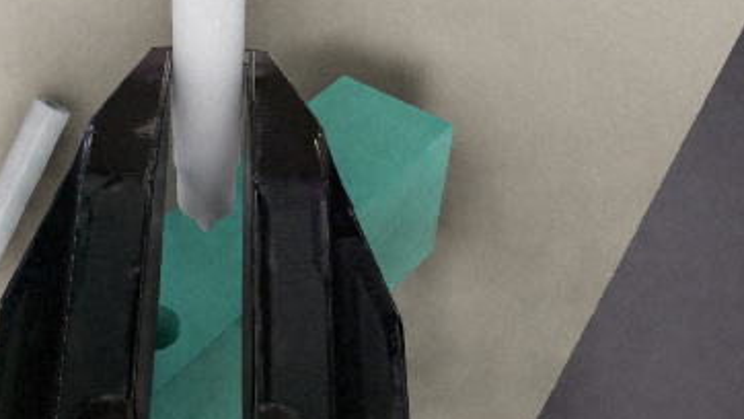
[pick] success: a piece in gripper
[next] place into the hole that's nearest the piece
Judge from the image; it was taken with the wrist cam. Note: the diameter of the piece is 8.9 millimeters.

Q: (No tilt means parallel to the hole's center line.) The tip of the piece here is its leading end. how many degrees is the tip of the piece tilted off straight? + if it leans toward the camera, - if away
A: -4.0°

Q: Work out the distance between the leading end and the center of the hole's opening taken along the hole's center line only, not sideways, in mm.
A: 21

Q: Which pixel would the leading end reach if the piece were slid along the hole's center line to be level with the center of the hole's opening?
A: (205, 326)

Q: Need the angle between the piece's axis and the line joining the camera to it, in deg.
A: 42.6

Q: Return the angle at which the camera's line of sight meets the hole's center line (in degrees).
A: 41.9

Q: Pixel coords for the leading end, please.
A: (206, 228)

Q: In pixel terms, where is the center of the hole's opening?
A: (149, 327)

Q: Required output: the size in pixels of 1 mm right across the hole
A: 6.5

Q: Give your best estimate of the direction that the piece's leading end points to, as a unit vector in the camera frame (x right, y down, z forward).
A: [0.04, 0.74, 0.67]

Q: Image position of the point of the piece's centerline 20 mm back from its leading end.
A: (207, 125)
